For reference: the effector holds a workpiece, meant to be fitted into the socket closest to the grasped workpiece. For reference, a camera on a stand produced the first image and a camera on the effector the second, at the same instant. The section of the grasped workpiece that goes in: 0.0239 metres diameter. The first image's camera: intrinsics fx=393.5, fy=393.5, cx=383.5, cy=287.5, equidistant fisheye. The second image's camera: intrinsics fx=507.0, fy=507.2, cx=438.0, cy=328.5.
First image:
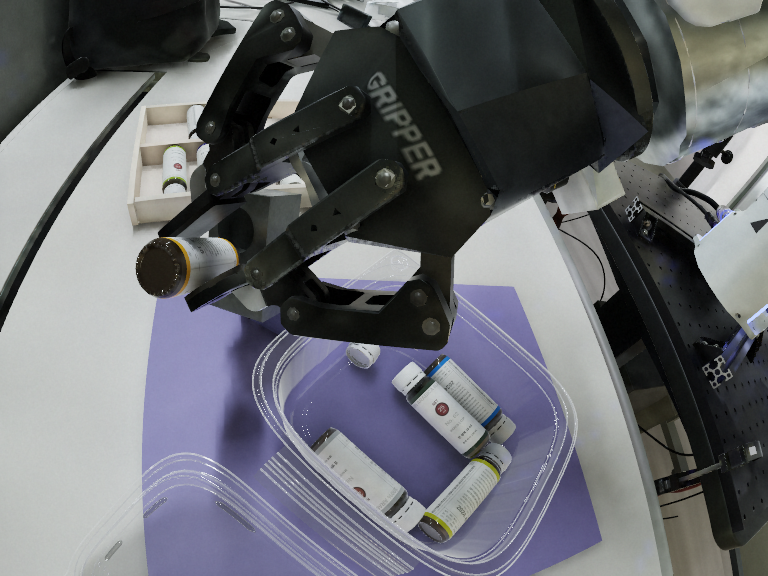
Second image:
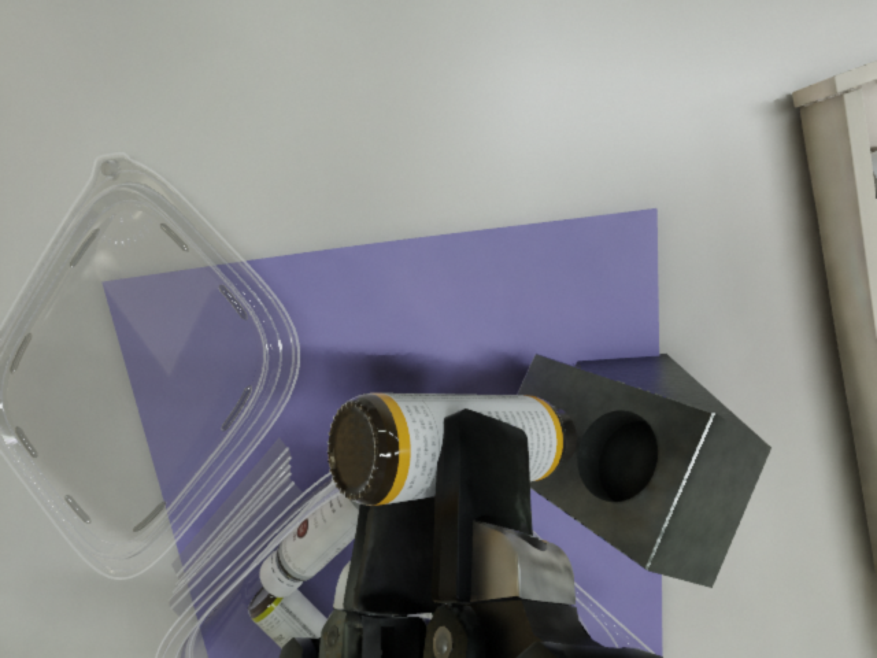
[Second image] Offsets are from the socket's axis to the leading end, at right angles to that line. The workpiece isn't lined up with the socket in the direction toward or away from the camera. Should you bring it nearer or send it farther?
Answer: Nearer

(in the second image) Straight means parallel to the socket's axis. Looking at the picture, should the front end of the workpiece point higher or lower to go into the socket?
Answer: lower

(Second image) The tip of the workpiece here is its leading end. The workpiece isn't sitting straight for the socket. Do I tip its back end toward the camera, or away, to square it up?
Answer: Away

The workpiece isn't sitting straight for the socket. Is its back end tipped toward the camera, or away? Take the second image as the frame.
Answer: Toward

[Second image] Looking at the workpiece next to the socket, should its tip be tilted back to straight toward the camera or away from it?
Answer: Its tip should be tilted back toward the camera.
